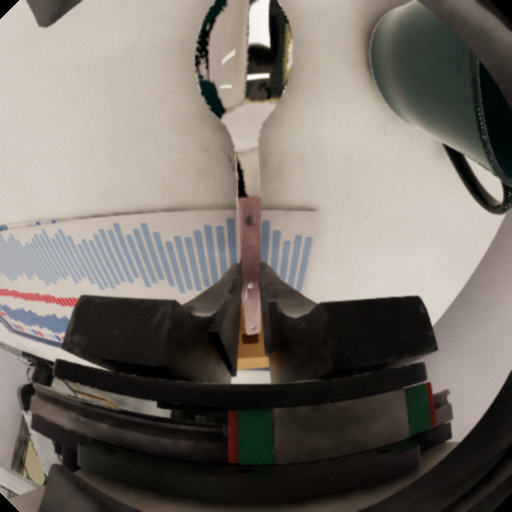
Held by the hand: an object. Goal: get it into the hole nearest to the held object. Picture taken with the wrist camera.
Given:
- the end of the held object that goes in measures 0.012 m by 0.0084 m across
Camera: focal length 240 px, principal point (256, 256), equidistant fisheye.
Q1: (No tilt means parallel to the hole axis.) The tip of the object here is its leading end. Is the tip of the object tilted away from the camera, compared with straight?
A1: No
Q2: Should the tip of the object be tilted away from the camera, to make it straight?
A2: Yes
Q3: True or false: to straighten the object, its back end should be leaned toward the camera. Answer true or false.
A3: true
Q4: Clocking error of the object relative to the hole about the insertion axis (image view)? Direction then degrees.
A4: CCW 8 deg
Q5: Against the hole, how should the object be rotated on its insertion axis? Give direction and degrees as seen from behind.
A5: Clockwise 8°
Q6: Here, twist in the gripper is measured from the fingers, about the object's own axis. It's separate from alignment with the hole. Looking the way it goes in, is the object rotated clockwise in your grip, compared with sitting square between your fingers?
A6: No
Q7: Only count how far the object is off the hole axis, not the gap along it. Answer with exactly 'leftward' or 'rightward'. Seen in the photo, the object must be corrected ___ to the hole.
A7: leftward
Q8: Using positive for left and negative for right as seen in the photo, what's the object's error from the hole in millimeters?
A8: -2 mm
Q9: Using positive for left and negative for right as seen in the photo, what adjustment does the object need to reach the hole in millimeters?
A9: +2 mm
